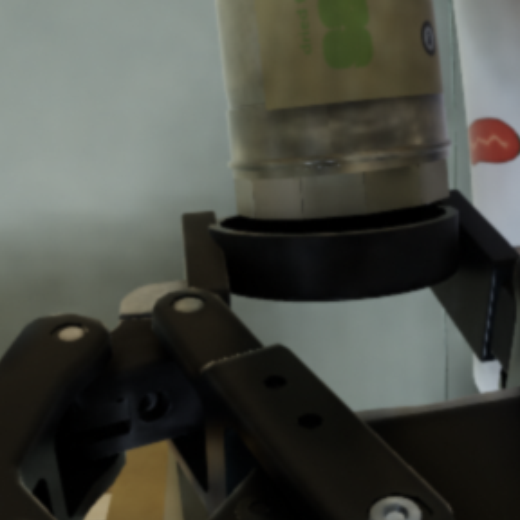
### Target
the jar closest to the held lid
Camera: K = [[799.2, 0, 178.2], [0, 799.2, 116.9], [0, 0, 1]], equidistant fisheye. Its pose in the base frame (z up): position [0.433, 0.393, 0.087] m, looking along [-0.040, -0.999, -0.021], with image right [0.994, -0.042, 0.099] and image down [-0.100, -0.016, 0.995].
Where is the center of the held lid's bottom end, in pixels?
[332, 216]
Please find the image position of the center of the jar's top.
[344, 203]
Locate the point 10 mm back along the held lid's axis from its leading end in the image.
[335, 265]
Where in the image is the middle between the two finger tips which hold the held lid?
[319, 238]
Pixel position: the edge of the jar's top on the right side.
[449, 192]
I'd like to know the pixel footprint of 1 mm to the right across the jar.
4.8
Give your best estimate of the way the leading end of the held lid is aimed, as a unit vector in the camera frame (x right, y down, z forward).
[-0.06, -1.00, 0.01]
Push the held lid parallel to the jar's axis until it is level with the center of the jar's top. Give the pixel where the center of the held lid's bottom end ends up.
[332, 206]
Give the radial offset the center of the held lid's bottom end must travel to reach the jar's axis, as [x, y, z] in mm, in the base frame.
[3.3, -4.2, 0.0]
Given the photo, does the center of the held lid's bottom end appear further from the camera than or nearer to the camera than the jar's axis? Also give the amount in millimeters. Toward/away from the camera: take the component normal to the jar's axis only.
Hard to tell from this view: somewhere between 8.0 mm nearer and 7.0 mm further. A closer look or another angle would help.
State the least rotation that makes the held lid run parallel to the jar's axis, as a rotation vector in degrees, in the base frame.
[-1, 2, 0]
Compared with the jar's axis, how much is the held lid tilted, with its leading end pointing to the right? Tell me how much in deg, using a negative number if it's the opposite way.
2.2
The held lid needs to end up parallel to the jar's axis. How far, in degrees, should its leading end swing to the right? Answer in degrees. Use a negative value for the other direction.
-2.2
